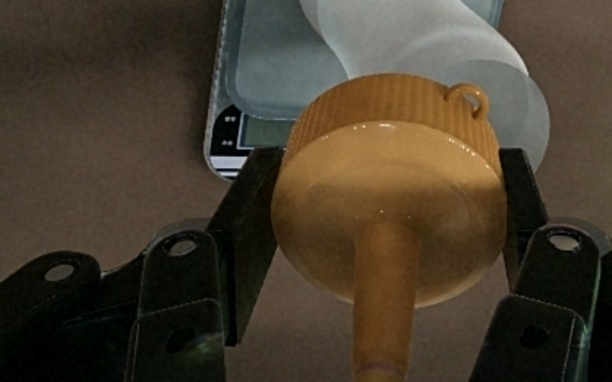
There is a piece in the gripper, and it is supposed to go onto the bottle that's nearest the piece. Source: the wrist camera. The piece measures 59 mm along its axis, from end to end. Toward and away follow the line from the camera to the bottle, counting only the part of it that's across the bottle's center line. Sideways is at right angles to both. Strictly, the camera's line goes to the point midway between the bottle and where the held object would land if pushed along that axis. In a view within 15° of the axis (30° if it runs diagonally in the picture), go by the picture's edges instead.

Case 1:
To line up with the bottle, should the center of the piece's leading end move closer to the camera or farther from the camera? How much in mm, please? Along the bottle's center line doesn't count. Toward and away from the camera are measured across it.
10.6 mm farther
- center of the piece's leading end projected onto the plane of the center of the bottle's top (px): (376, 121)
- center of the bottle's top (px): (453, 116)
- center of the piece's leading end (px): (393, 165)
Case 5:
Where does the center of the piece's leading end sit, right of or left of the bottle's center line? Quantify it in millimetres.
20.1 mm left
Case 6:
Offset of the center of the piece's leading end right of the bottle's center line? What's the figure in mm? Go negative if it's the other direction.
-20.1
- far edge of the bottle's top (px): (484, 180)
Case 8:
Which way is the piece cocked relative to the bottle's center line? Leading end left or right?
right
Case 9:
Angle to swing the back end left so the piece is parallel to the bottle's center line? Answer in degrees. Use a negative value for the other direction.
-17
